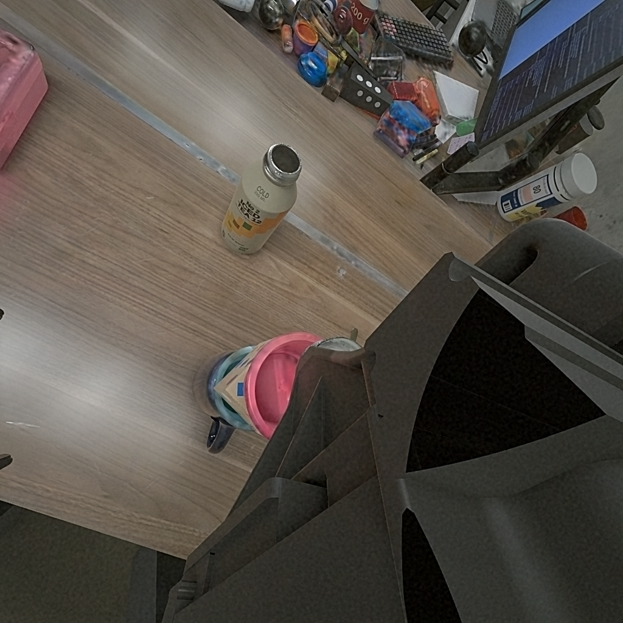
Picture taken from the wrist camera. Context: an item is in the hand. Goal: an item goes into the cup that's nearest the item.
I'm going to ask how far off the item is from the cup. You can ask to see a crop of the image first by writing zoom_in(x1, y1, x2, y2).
zoom_in(200, 260, 420, 480)
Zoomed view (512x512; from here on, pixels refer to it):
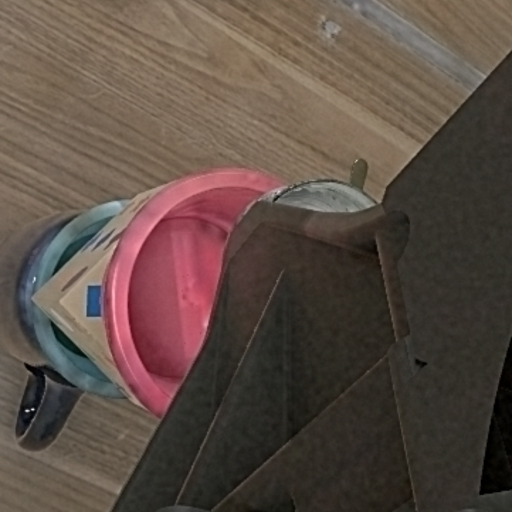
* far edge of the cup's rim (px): [335, 299]
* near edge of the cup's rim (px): [127, 298]
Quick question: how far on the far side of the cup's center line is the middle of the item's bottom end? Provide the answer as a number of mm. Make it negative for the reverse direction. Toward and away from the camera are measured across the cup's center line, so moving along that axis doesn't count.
-2.8
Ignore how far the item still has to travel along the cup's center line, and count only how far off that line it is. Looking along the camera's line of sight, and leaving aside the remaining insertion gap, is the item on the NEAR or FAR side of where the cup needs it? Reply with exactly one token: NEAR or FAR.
NEAR
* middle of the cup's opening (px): [238, 298]
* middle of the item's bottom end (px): [296, 269]
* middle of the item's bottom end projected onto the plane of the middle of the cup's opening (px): [228, 271]
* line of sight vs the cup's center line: 24°
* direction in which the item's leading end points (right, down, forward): [-0.41, 0.16, 0.90]
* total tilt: 2°
